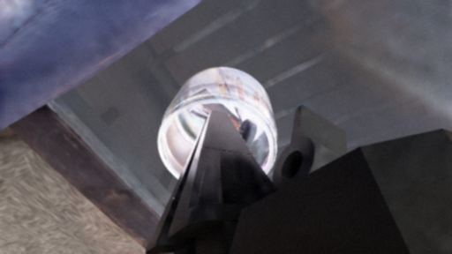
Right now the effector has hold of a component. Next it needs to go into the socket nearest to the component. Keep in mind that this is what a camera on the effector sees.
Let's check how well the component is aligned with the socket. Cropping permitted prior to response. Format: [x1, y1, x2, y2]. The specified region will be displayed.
[190, 60, 370, 240]
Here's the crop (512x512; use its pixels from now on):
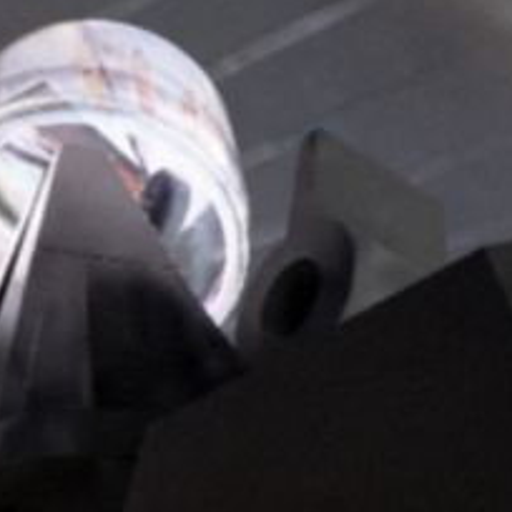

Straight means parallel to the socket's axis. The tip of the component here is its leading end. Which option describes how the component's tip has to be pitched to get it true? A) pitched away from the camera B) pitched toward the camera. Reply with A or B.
B

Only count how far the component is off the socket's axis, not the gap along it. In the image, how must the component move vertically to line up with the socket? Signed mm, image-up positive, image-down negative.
-3 mm

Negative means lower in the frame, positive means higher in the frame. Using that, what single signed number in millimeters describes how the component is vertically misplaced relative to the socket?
+3 mm

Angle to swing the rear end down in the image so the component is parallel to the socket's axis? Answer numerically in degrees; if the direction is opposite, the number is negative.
-6

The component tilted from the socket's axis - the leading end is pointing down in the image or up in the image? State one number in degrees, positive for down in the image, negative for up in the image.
-6

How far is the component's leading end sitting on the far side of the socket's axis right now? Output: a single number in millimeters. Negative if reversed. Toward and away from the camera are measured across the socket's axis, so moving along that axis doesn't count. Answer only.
9

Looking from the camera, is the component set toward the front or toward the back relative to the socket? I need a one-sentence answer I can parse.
It is set toward the back.
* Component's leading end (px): [168, 215]
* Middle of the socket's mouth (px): [289, 298]
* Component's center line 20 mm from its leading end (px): [87, 180]
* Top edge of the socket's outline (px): [311, 259]
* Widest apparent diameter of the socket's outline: 90 px
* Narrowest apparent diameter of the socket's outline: 48 px
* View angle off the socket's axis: 60°
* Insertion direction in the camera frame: [0.86, 0.47, 0.21]
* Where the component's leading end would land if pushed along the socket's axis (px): [278, 276]
